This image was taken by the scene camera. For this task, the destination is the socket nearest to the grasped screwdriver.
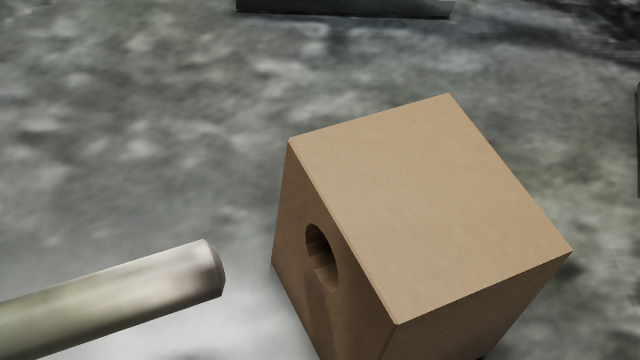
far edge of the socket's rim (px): (310, 261)
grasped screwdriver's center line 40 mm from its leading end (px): (40, 323)
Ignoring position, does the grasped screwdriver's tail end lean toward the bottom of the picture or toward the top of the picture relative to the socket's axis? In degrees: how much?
up, 1 degree
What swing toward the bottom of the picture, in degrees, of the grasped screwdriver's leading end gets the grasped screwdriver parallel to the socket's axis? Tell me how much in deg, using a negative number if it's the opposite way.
-1
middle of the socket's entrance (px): (321, 257)
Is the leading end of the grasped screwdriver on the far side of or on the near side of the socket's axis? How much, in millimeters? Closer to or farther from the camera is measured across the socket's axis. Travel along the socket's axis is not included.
far side, 7.8 mm
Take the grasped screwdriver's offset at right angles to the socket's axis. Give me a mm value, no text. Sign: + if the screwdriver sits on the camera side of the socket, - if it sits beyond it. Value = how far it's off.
-7.8
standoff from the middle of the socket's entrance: 21.3 mm
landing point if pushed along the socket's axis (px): (302, 236)
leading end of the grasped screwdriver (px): (220, 265)
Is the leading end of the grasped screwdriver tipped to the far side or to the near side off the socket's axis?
near side
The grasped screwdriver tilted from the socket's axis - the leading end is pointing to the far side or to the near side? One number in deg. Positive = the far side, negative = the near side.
-3
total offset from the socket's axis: 10.0 mm
